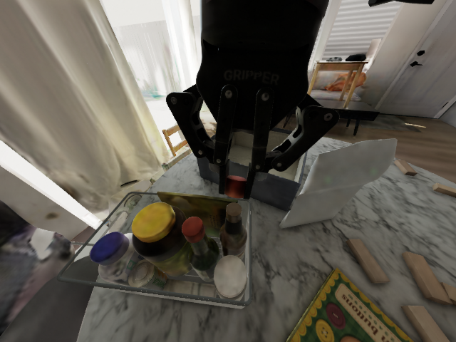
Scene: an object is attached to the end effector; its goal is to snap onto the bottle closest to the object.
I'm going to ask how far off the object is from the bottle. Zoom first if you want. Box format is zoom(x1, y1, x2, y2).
zoom(180, 150, 280, 250)
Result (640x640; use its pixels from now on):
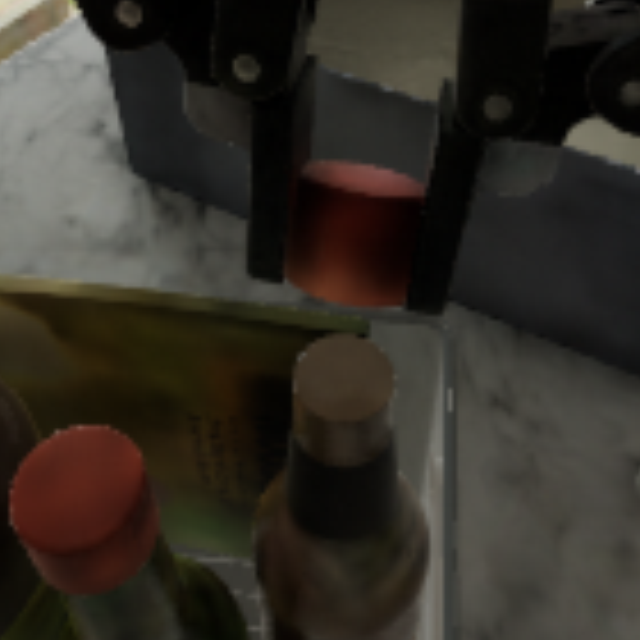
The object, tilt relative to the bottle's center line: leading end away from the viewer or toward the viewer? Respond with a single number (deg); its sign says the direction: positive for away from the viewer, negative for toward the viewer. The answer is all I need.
-31
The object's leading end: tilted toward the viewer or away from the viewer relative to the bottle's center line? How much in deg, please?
31° toward
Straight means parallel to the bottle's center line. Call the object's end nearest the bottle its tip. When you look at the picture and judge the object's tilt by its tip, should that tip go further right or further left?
The tip should go further right.
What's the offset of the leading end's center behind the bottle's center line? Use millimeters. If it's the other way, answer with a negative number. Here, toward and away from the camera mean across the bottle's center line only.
-0.1
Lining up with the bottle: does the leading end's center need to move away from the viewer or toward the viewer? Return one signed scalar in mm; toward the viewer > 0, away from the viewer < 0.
-0.1
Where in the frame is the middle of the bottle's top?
(344, 376)
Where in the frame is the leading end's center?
(348, 280)
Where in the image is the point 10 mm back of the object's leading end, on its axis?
(358, 228)
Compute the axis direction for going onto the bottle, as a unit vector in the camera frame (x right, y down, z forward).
[0.02, 0.75, 0.66]
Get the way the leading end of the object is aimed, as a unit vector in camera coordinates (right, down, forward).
[-0.16, 0.97, 0.19]
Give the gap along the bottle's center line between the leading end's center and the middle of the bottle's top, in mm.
31.8
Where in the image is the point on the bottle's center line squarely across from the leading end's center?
(344, 279)
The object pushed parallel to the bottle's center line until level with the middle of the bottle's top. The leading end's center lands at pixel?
(347, 376)
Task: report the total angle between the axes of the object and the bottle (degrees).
32
